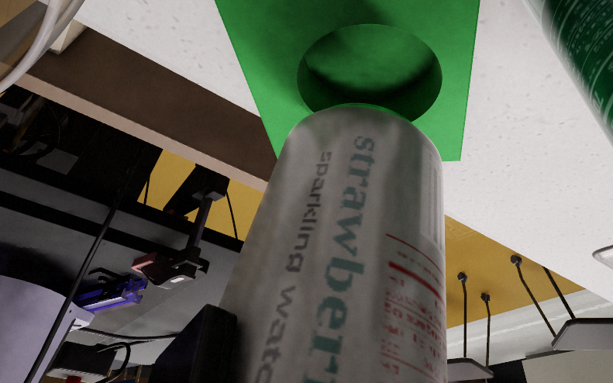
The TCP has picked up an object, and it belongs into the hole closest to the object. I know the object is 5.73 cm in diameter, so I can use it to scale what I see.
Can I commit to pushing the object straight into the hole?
No. Swing the object's back end 8° right, pivoting on its leading end. Shift the object 1.5 mm right and 10.3 mm towards the camera. Then push it straight in.
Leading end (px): (364, 146)
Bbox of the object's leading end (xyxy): [304, 101, 428, 184]
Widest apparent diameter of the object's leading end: 126 px
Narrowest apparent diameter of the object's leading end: 81 px
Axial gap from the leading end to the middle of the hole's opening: 23.4 mm
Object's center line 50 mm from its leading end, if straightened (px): (363, 292)
